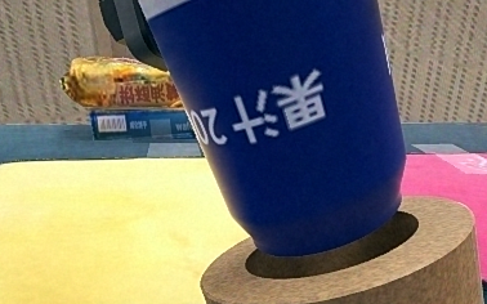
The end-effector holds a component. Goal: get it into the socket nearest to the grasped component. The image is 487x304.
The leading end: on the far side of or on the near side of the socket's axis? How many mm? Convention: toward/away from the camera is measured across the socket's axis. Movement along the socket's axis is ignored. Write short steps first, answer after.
Leading end at [324, 214], socket at [328, 240]
Gap along the axis ≈ 8.0 mm
Pushed straight in, it lands at [330, 237]
Its miss has a component of 2.3 px to the far side
Scale that way ≈ 0.92 px/mm
Offset = 2.3 / 0.92 = 2.5 mm
Answer: 2.5 mm to the far side
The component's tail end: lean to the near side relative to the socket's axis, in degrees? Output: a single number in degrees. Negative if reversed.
9
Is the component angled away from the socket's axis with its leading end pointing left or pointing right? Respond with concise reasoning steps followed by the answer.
Leading end at [324, 214]
50 mm back along its center line: [273, 46]
If it were straight, that would be at [282, 43]
The difference has a component of 9.9 px left
At about 3.72 px/mm, that's 9.9 / 3.72 = 2.7 mm
Its tail end leans asin(2.7 / 50) = 3° that way, so its leading end points right
Answer: right
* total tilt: 10°
